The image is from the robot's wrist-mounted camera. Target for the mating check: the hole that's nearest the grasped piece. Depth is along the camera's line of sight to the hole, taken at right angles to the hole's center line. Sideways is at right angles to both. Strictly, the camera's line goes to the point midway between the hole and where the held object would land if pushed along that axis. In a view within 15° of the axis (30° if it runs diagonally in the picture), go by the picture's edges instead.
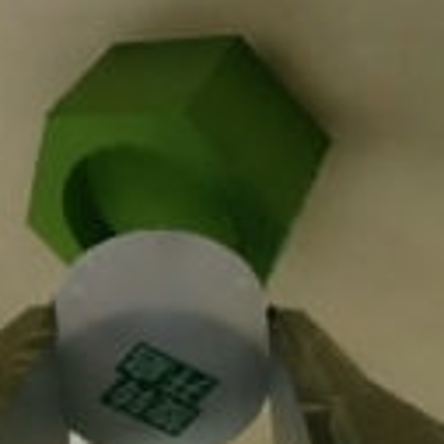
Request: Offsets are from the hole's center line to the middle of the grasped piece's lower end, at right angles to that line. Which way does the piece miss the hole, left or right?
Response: right
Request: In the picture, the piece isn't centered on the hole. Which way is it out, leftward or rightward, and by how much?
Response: Rightward, 8.7 mm
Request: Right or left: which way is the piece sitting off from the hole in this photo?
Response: right
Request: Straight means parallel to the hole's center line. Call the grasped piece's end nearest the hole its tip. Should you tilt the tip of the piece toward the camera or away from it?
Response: toward
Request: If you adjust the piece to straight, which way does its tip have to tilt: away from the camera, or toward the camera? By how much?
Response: Toward the camera, 11 degrees
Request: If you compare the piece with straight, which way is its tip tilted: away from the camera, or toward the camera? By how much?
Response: Away from the camera, 11 degrees
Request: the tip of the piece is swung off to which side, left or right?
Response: left
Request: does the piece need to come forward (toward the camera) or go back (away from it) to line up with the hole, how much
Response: back, 8.1 mm
